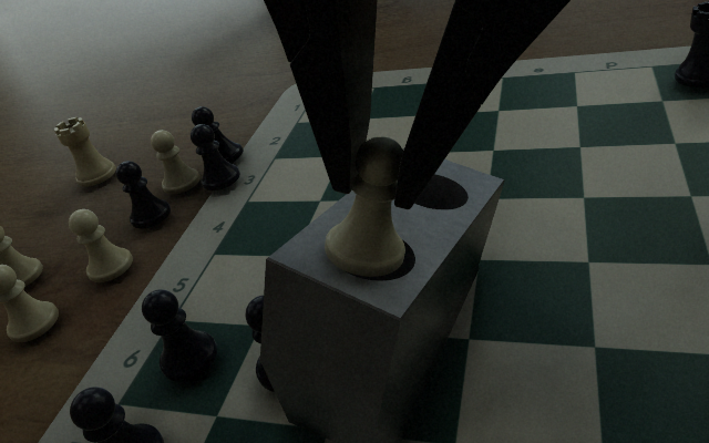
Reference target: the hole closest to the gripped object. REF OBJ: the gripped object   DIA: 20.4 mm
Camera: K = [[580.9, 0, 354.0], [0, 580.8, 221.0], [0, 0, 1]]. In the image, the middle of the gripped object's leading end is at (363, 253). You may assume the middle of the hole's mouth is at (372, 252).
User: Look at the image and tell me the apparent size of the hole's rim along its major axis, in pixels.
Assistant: 88

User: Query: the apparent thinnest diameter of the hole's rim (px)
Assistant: 51

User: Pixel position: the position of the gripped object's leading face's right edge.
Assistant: (403, 260)

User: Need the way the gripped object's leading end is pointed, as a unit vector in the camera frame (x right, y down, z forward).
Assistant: [-0.13, 0.83, 0.54]

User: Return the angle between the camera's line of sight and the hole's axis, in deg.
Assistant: 54.5

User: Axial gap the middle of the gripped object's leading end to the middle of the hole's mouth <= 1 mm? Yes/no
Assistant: Yes

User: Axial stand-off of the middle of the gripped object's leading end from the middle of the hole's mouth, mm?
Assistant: 0.1 mm

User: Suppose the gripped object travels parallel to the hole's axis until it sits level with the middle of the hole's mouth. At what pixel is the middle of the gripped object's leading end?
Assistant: (363, 254)

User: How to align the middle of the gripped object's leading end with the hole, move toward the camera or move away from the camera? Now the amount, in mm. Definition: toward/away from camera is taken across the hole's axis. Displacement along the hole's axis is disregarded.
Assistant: 1.2 mm away

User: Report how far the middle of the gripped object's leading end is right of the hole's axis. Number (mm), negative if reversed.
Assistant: -2.1

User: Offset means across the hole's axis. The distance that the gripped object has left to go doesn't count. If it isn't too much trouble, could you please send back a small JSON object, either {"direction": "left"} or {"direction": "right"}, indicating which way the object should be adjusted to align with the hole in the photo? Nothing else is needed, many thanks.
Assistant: {"direction": "right"}

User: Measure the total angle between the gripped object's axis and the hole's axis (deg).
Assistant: 0.4
